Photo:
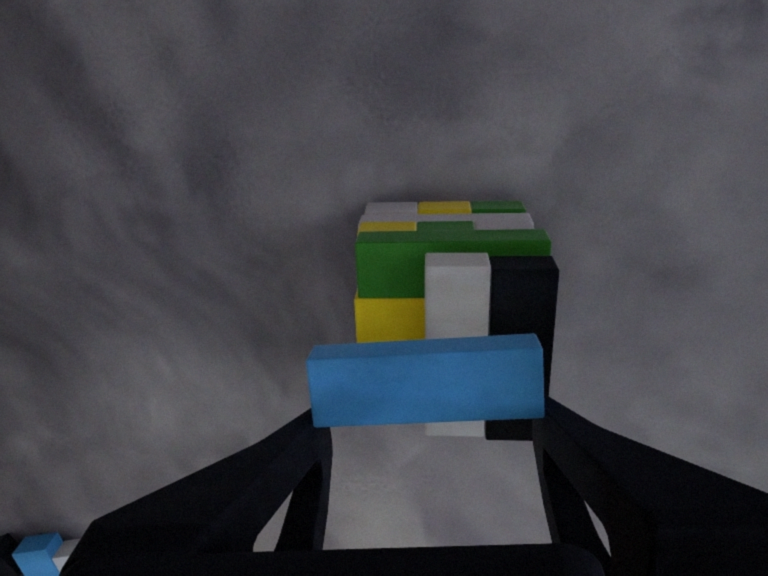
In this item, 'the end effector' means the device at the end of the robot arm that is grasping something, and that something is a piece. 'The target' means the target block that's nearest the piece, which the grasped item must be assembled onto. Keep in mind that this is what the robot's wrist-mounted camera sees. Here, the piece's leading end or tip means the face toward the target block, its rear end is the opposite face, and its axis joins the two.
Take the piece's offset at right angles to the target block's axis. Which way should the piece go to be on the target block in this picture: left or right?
left
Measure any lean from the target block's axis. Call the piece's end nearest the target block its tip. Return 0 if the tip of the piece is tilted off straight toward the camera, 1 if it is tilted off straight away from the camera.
1
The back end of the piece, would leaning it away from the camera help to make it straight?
Yes
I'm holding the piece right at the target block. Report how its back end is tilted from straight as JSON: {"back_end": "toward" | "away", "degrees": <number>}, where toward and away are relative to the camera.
{"back_end": "toward", "degrees": 9}
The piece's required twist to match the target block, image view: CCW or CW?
CW
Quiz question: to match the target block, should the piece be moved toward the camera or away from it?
Away from it
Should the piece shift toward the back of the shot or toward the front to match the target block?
Toward the back
